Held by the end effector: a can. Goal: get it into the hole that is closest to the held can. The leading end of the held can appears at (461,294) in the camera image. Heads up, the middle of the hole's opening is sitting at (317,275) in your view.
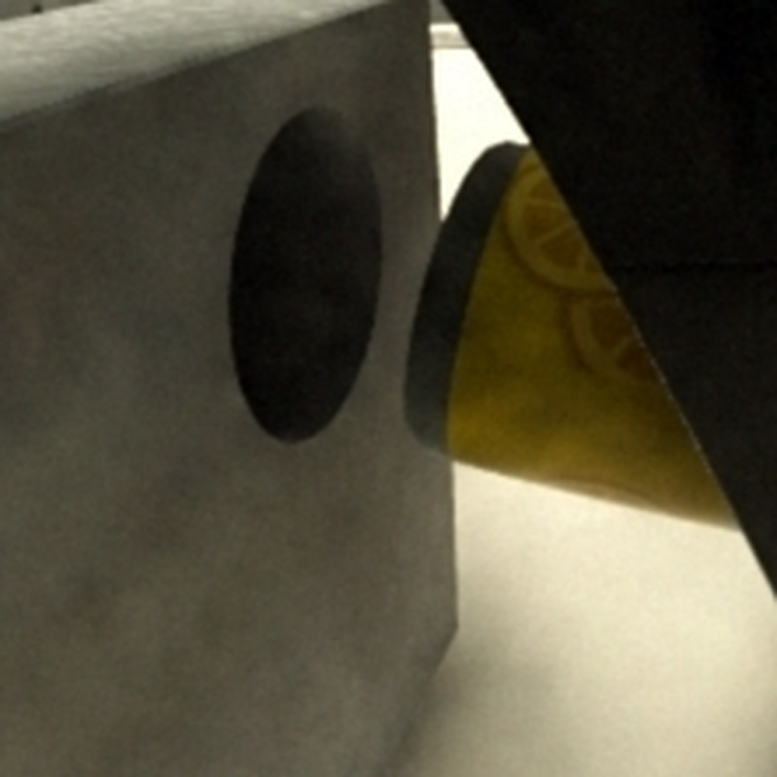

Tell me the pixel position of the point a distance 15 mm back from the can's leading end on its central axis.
(629,335)
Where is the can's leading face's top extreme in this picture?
(500,139)
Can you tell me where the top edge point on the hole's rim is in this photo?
(336,108)
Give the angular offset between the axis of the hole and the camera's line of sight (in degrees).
64 degrees
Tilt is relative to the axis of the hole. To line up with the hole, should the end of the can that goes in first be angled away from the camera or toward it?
away
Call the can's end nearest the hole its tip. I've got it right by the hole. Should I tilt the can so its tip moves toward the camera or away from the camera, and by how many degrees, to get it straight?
Tip away from the camera, 3°
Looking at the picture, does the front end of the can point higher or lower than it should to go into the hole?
higher
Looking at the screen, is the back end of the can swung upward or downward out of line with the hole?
downward
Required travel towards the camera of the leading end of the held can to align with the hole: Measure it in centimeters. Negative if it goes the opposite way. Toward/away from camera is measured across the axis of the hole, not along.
+0.61
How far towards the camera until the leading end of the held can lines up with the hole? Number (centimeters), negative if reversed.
+0.61
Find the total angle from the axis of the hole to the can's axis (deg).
10 degrees
